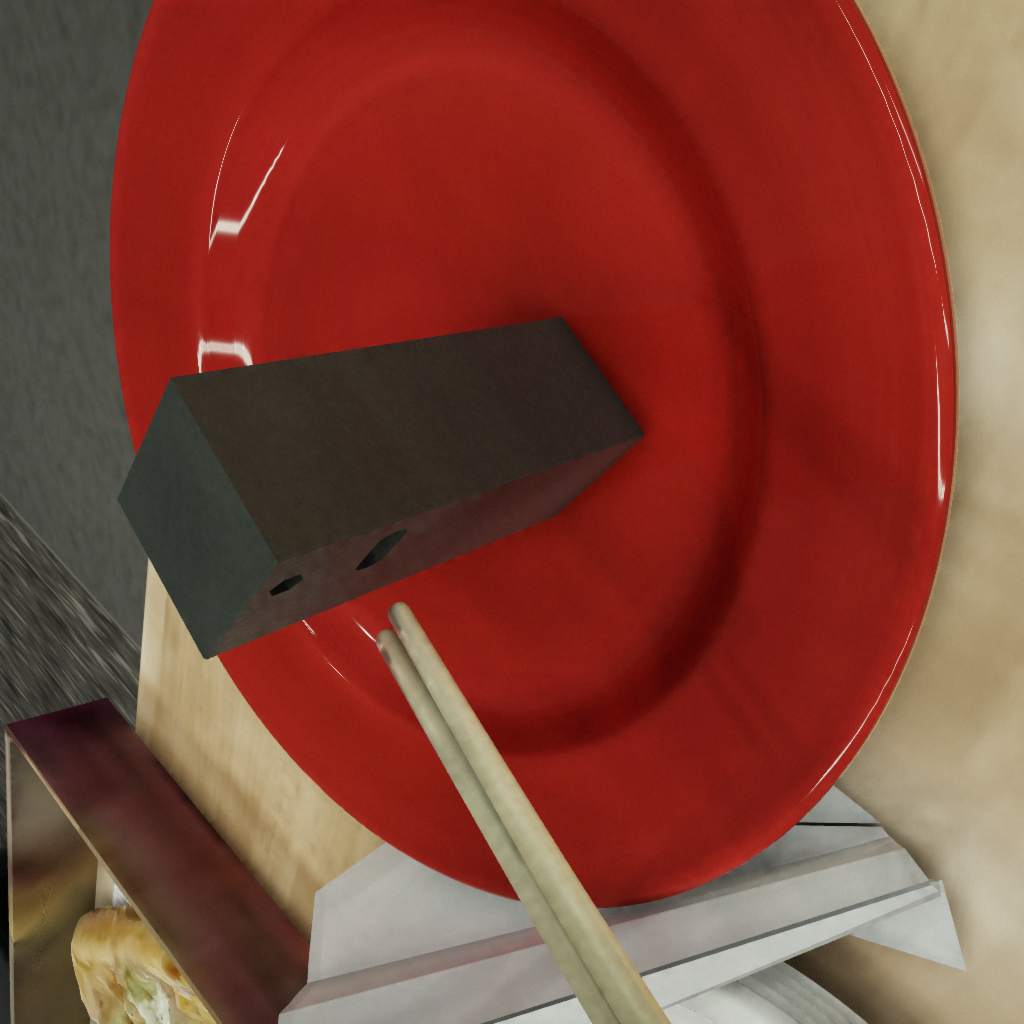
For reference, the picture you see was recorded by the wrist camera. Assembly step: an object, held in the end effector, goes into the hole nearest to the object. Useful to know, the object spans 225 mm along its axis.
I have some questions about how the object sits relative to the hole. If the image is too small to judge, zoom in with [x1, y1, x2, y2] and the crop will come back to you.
[260, 470, 570, 780]
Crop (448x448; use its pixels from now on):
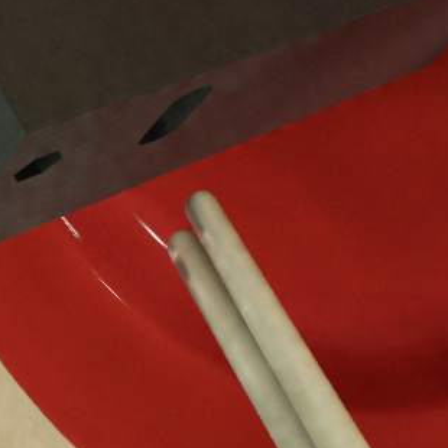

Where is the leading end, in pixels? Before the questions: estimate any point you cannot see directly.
(186, 217)

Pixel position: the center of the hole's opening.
(175, 115)

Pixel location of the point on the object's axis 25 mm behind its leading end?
(292, 395)

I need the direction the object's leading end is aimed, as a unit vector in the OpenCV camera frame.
[-0.52, -0.68, 0.51]

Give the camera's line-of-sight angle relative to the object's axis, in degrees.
60 degrees

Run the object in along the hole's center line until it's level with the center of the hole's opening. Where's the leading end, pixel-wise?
(137, 136)

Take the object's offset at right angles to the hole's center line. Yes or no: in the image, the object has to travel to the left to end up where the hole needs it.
No

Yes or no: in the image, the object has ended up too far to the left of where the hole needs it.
Yes

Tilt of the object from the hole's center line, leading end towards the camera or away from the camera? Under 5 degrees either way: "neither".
Away

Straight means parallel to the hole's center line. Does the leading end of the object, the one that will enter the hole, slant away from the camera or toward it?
away

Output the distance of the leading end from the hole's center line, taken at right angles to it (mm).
5 mm
